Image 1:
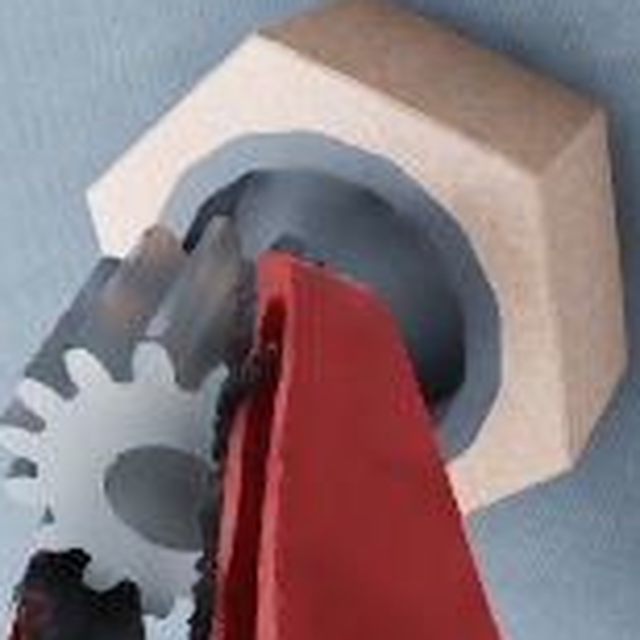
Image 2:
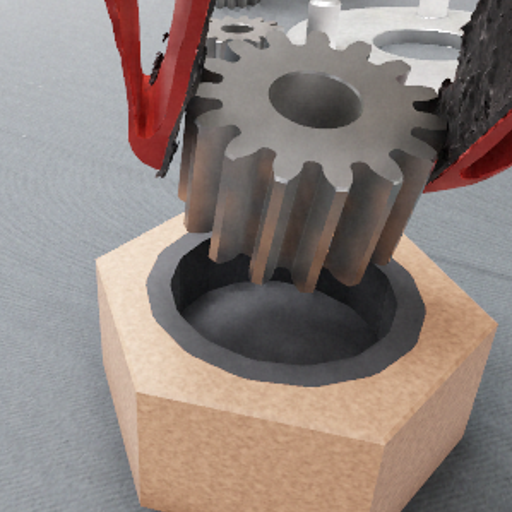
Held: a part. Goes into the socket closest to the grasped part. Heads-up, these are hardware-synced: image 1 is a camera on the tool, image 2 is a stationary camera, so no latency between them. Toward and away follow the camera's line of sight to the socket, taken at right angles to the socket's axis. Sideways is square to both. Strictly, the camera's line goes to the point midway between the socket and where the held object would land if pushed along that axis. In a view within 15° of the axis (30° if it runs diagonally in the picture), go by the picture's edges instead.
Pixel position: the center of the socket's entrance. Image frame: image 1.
(314, 320)
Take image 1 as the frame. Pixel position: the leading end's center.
(233, 364)
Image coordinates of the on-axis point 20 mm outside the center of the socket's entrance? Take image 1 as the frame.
(240, 388)
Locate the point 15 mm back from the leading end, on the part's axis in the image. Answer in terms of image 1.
(199, 439)
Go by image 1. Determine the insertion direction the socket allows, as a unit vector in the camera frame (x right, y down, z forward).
[0.54, -0.50, 0.68]
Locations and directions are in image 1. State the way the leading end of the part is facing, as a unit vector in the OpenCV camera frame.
[0.29, -0.63, 0.72]
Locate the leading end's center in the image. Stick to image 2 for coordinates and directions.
(287, 204)
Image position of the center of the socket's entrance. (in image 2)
(280, 286)
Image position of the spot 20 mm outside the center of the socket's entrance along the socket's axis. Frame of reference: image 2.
(289, 202)
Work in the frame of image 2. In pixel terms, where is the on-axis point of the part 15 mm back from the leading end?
(303, 146)
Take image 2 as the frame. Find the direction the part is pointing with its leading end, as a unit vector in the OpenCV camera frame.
[-0.01, 0.69, 0.73]
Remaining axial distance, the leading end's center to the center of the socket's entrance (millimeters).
17.8 mm
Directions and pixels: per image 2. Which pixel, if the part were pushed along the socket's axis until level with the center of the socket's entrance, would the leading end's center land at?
(280, 278)
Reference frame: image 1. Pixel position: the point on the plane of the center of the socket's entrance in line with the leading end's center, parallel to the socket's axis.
(300, 306)
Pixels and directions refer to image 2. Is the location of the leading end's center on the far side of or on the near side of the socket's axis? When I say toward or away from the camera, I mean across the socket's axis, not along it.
Far side
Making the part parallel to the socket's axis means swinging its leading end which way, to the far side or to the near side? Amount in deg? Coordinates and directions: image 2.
15 degrees to the near side
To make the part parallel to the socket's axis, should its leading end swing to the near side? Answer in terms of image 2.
Yes
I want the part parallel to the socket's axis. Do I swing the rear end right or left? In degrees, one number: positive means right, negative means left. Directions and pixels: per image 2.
-6
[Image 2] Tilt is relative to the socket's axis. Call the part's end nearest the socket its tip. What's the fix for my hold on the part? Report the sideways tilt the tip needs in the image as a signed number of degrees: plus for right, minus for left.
6°
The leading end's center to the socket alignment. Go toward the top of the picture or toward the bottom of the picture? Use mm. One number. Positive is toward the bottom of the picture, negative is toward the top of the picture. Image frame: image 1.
2.8
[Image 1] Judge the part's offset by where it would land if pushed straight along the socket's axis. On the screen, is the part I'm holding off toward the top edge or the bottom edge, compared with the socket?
top
